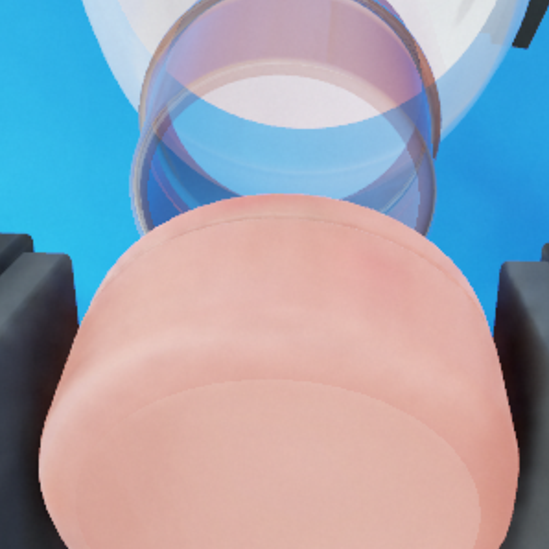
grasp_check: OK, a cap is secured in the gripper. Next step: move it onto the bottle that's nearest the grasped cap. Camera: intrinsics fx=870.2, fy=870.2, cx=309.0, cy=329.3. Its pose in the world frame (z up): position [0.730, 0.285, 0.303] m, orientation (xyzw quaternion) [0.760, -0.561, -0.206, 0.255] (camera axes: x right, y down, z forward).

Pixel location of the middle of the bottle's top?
x=283, y=205
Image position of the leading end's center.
x=288, y=362
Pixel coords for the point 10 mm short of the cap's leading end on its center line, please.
x=281, y=464
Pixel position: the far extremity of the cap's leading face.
x=275, y=491
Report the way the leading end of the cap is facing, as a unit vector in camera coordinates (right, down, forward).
[0.02, -0.64, 0.77]
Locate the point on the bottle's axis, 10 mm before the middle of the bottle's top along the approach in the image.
x=276, y=275
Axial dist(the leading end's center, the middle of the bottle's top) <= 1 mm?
No
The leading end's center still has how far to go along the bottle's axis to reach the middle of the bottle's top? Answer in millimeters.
13.4 mm
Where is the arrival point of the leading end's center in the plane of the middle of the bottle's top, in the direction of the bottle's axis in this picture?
x=295, y=261
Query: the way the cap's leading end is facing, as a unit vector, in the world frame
[0.02, 0.01, -1.00]
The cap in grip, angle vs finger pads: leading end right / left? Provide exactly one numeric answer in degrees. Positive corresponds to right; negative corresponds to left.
0
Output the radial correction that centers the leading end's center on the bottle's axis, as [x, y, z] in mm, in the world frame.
[5.0, 2.5, 0.0]
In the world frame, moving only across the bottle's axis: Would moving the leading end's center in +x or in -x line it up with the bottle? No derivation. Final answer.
+x
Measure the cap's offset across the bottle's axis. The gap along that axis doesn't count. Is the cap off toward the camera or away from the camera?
away from the camera
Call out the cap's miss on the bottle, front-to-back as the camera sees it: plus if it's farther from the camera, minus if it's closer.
+5.4 mm
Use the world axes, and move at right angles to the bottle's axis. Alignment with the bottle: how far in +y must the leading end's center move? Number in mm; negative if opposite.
+2.5
